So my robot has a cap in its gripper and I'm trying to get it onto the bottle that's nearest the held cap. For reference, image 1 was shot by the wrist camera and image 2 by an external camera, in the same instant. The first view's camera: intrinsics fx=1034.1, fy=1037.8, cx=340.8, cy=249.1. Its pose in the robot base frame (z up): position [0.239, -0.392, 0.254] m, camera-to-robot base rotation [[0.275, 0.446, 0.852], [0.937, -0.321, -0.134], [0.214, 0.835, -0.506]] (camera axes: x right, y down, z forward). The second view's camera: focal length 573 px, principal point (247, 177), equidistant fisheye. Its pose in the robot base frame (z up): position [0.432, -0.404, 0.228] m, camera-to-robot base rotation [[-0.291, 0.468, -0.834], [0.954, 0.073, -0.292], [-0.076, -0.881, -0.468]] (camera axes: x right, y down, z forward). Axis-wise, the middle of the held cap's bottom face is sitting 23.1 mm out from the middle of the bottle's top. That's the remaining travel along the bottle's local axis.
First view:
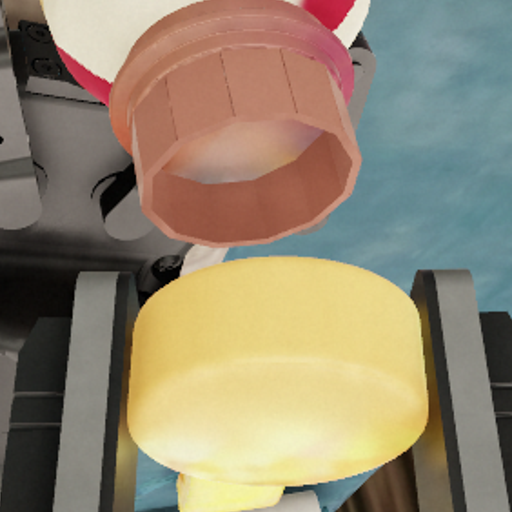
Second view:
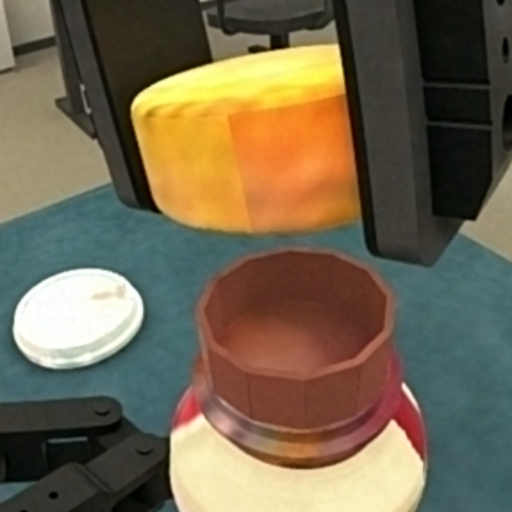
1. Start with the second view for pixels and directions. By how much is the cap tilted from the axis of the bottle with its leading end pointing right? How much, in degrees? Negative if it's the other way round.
7
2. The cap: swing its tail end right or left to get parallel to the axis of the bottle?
Right
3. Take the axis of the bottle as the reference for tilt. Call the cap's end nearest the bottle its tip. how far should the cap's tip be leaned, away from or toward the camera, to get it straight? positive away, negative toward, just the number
+6°
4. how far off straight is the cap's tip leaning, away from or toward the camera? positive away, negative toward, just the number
-6°
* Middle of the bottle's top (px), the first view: (252, 187)
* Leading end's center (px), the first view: (280, 322)
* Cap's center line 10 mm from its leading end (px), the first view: (281, 389)
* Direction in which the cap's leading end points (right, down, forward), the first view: [-0.06, -0.84, 0.55]
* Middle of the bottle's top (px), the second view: (295, 303)
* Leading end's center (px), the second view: (290, 179)
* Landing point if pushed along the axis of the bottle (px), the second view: (295, 302)
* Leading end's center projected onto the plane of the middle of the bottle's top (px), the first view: (251, 186)
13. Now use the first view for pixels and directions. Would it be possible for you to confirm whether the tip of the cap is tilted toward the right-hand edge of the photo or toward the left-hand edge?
It is tilted toward the right-hand edge.
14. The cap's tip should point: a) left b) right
a
